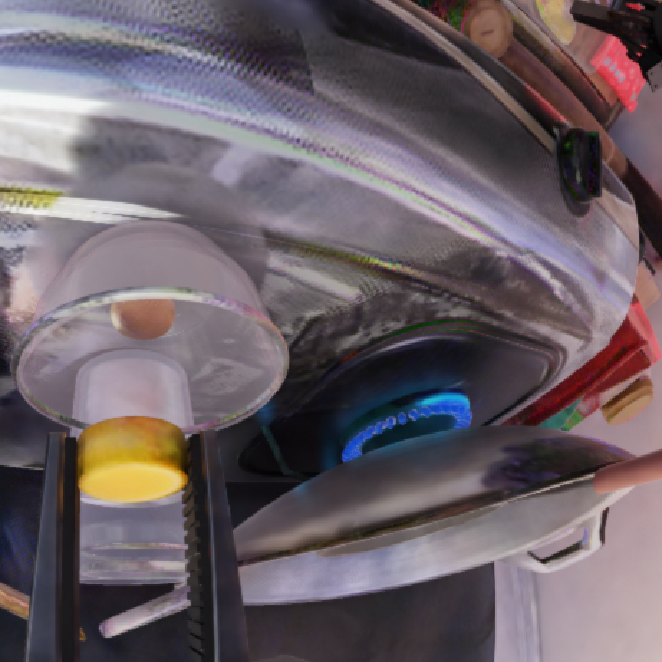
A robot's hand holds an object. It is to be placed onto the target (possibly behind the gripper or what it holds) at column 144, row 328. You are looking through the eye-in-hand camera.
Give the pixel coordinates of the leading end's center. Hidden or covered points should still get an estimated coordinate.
[131, 441]
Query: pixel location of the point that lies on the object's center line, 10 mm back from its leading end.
[131, 472]
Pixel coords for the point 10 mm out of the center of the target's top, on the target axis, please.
[144, 351]
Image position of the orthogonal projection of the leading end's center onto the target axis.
[147, 449]
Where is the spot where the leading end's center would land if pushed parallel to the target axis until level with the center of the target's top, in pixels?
[130, 316]
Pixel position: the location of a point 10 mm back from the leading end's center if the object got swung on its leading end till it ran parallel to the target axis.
[131, 473]
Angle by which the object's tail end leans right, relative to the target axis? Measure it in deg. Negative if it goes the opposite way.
1
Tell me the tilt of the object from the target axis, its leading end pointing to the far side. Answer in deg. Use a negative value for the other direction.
5
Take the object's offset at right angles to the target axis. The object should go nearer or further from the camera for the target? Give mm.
Further, 7.2 mm.
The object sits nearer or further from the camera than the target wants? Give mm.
Nearer, 7.2 mm.
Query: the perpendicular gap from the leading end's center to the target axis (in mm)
8.7 mm
